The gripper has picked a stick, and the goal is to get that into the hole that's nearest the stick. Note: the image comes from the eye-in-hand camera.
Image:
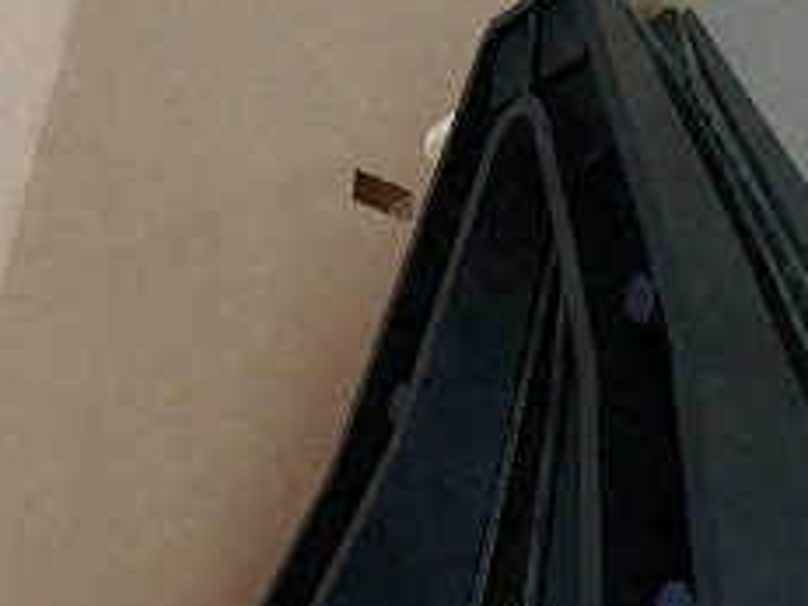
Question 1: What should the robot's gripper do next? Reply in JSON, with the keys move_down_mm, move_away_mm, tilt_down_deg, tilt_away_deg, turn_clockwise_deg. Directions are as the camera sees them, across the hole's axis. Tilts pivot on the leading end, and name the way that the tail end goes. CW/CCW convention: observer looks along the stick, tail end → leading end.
{"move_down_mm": 0.1, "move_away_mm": 3.0, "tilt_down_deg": 4, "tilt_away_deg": 3, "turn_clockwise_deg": 0}

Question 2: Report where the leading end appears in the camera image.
[438, 159]

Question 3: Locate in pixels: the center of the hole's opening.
[384, 196]

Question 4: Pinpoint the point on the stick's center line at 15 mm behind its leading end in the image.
[539, 82]

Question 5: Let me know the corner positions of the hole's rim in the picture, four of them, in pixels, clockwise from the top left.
[354, 167], [413, 192], [413, 224], [352, 200]

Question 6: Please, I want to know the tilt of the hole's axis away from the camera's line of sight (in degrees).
46

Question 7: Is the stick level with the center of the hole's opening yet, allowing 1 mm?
no

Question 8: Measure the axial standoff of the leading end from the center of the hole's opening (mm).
11.1

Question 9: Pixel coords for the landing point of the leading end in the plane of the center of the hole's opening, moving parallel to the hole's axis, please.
[364, 206]

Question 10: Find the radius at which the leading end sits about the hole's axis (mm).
3.0
